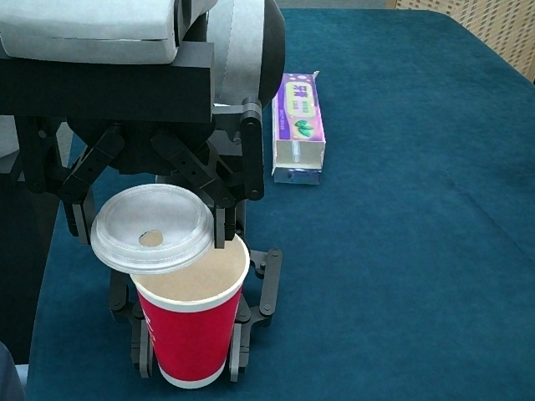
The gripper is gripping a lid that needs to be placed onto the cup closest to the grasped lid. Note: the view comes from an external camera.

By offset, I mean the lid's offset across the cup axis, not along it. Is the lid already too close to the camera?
No
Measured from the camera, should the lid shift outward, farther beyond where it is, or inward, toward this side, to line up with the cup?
Inward
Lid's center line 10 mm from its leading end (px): [153, 220]
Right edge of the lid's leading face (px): [215, 227]
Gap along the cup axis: 5.3 mm
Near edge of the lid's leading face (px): [155, 275]
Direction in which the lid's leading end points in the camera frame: [-0.05, 0.79, 0.61]
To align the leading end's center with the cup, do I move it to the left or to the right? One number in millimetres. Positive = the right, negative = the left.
22.3
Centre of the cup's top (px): [189, 257]
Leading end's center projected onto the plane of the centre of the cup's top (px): [154, 237]
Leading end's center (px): [154, 231]
